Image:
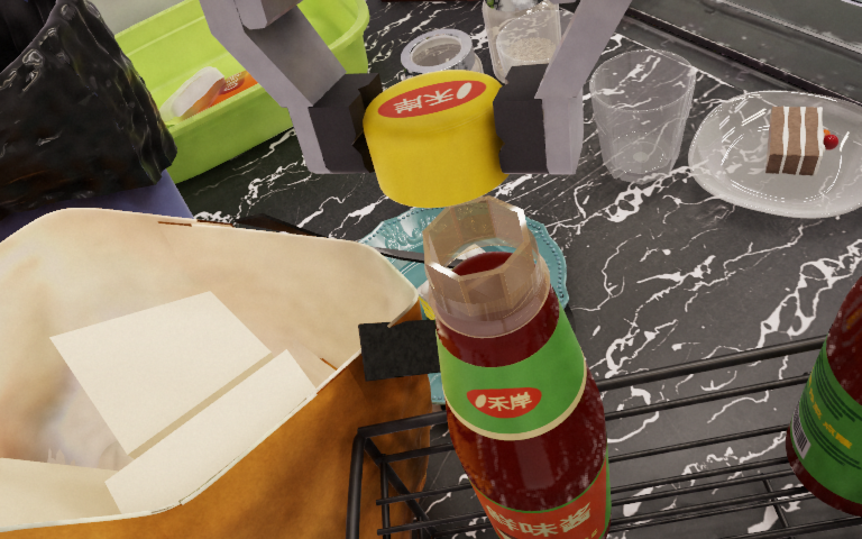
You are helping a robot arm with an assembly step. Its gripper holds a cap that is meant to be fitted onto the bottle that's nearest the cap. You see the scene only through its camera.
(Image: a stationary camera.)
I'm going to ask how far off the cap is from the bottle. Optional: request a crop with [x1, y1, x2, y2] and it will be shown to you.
[330, 120, 620, 410]
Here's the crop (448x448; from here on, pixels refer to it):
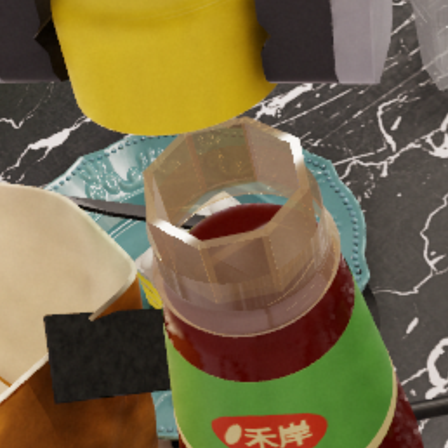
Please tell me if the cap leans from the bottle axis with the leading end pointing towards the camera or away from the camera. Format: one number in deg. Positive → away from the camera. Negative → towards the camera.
-10
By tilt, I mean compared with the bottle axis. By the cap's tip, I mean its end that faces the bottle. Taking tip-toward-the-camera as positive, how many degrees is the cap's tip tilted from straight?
10 degrees
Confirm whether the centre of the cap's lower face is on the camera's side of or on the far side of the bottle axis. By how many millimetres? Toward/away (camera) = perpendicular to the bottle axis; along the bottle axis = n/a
far side, 11.8 mm
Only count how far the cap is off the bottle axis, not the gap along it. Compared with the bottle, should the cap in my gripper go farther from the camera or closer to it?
It should go closer to the camera.
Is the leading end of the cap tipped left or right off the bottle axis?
left
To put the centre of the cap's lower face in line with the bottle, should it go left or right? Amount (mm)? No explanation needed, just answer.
right, 1.9 mm
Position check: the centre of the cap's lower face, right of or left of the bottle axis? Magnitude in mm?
left, 1.9 mm
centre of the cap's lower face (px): (179, 73)
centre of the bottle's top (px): (223, 179)
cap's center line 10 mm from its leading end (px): (167, 12)
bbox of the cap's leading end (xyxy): [76, 18, 286, 137]
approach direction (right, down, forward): [0.23, 0.61, 0.76]
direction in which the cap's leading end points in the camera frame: [0.19, 0.75, 0.64]
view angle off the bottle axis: 42°
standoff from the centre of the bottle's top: 11.7 mm
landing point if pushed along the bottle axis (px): (196, 128)
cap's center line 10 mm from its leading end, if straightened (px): (164, 20)
